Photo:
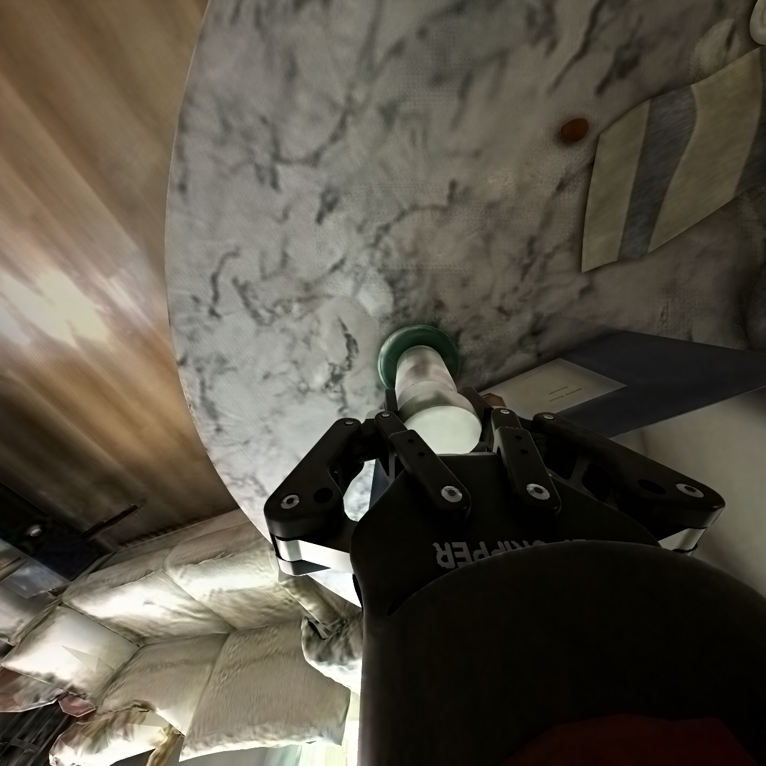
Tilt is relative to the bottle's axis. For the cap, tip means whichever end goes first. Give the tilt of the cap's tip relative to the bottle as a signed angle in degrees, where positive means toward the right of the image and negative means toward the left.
-3.2°
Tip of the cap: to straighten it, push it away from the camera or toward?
Away
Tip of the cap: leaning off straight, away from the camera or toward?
Toward
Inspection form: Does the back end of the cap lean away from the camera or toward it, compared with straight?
The back end leans 11.4° away from the camera.
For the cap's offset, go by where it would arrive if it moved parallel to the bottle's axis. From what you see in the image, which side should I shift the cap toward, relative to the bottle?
The left
